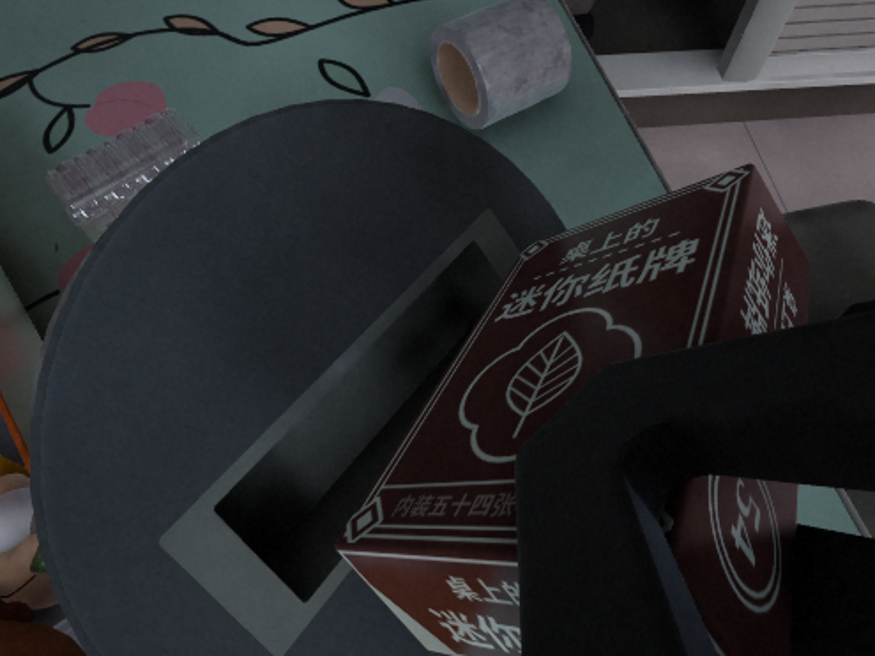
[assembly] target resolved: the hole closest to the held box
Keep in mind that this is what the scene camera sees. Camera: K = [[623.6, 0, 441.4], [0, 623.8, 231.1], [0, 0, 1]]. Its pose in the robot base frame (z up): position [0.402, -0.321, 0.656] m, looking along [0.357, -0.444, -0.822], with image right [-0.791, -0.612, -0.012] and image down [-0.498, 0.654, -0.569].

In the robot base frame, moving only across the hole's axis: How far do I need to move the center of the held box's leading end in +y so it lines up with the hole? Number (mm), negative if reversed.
2.8
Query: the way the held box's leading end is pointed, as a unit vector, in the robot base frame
[0.63, 0.32, -0.71]
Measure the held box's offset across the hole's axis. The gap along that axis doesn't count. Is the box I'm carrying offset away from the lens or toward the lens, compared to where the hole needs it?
It's offset away from the lens.
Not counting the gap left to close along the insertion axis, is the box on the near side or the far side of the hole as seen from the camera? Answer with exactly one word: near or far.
far
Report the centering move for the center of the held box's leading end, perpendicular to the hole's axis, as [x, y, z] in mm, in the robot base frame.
[1.1, 2.8, 1.2]
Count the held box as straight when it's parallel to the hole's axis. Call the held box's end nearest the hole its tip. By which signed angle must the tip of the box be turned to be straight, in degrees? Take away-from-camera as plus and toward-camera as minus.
+8.6°
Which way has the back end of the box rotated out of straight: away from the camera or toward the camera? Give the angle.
Away from the camera, 8.6°
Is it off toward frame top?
Yes
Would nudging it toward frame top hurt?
Yes
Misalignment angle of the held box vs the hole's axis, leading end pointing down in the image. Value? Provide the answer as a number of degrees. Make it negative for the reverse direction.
13.3
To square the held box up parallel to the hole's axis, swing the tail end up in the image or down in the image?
down
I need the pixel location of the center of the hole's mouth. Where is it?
[399, 399]
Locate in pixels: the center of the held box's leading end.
[486, 405]
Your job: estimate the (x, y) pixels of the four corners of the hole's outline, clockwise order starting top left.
[473, 239], [532, 322], [304, 604], [211, 508]
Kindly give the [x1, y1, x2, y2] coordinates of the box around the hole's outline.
[211, 239, 532, 604]
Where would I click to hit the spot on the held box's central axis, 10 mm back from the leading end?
[538, 397]
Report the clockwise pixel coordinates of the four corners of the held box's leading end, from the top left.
[525, 244], [579, 322], [426, 652], [329, 546]
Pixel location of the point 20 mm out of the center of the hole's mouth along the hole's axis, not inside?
[465, 412]
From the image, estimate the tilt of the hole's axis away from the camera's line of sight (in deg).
30.1
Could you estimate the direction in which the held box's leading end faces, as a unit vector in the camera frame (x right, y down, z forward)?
[-0.69, 0.30, 0.66]
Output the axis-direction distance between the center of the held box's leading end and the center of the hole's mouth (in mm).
21.0
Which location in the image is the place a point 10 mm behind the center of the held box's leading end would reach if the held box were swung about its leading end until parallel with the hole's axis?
[530, 413]
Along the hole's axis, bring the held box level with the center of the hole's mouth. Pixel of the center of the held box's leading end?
[414, 393]
